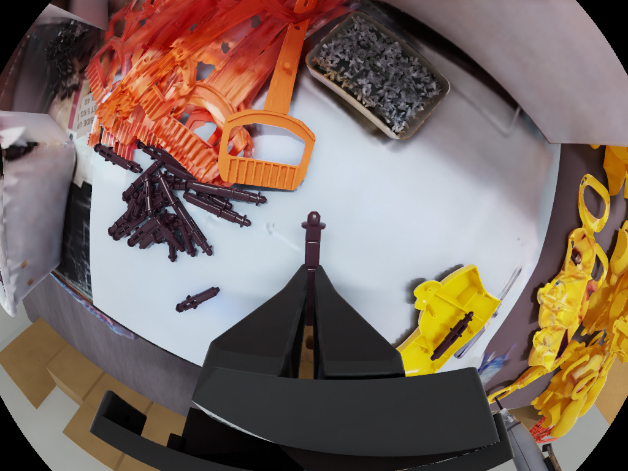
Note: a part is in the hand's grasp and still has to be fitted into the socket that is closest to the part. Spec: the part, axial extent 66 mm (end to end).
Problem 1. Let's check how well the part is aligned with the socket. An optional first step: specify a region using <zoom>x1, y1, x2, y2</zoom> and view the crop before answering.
<zoom>240, 280, 350, 390</zoom>
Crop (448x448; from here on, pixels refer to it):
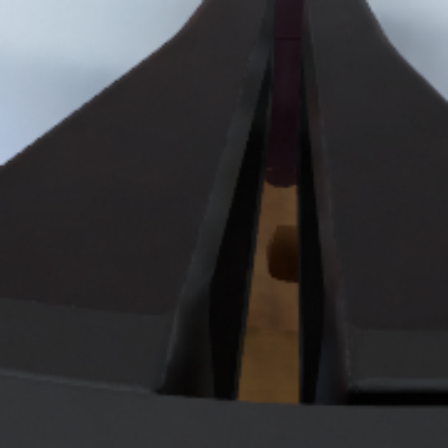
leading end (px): (282, 177)
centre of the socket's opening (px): (300, 254)
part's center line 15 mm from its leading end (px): (286, 92)
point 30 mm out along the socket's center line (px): (331, 96)
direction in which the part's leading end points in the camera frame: [-0.04, 0.94, 0.33]
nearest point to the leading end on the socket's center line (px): (315, 180)
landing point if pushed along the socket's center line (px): (269, 251)
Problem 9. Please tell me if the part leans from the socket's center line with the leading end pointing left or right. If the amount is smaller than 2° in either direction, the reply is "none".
right
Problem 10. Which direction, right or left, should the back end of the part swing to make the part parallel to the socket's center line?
right
